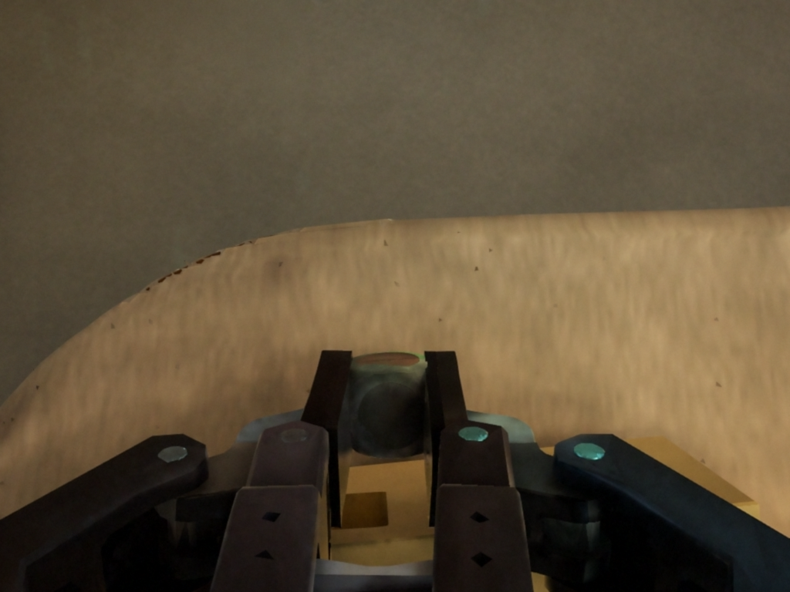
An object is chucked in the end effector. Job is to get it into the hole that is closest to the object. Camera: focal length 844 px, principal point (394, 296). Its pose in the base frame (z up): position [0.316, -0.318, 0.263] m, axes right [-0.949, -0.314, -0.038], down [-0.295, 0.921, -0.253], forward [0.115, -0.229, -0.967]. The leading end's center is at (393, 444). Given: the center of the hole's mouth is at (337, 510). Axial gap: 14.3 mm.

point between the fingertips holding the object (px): (391, 390)
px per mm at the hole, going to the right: 4.5
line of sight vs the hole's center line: 71°
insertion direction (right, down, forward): [0.09, 0.99, 0.08]
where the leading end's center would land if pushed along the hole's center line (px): (399, 508)
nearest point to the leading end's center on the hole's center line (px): (331, 447)

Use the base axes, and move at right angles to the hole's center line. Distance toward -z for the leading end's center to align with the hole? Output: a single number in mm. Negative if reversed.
+2.0

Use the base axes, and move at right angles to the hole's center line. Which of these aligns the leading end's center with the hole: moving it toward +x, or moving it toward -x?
+x

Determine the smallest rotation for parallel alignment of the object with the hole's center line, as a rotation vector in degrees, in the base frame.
[5, 2, 0]

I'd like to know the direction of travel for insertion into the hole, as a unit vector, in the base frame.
[-0.37, 0.87, -0.34]

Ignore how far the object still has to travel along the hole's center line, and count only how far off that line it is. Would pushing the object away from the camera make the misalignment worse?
No

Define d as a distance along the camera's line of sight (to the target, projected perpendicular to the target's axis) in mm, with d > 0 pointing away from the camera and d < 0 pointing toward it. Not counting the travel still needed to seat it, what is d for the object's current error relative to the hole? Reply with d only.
-3.1

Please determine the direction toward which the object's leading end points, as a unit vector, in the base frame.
[-0.35, 0.83, -0.42]

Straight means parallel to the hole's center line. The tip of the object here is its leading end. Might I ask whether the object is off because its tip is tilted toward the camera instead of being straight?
No

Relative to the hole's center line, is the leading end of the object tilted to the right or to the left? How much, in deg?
0°
